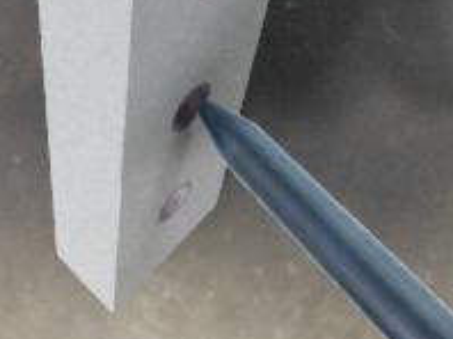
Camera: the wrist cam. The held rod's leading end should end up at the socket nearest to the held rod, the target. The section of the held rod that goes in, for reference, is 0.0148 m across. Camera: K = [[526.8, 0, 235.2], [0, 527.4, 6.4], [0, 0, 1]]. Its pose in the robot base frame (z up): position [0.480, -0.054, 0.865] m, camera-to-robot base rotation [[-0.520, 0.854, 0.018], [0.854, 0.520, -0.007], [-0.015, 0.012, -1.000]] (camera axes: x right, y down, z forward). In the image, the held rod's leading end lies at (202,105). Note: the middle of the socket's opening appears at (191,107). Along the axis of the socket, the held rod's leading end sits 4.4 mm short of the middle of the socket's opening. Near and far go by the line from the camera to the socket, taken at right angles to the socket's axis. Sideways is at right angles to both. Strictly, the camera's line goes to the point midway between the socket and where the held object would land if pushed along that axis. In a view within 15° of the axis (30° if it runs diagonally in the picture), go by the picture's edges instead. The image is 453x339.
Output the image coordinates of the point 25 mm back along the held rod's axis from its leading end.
(250,154)
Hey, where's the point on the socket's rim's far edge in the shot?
(198,112)
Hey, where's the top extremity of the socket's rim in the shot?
(206,87)
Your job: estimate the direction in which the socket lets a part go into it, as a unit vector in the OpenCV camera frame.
[-0.77, -0.48, 0.41]
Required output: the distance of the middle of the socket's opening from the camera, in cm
18.1 cm
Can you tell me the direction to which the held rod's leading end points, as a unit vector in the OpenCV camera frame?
[-0.61, -0.46, 0.64]
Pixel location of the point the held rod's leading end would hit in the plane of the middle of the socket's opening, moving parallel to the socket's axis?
(192,97)
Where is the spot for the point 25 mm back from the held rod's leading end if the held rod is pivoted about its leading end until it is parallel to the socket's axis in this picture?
(263,150)
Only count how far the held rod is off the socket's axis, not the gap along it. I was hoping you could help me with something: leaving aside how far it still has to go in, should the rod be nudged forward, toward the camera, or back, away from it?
back
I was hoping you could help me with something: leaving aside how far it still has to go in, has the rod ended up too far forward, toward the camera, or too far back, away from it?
forward
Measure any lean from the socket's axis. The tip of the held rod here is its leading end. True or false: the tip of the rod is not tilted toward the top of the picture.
False
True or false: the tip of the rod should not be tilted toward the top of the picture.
True
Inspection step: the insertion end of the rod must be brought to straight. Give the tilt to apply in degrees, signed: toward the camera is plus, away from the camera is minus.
15°
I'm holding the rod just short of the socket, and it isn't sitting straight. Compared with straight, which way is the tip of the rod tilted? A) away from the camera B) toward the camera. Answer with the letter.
A
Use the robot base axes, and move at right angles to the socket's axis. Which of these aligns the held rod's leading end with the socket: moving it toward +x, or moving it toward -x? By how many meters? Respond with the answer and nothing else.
0.0038 m +x
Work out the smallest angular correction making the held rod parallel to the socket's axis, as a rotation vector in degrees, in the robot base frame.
[-16, -2, 3]
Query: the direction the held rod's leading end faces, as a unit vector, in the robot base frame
[-0.07, -0.77, -0.64]
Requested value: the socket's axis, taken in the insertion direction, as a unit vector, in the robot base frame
[0.00, -0.91, -0.41]
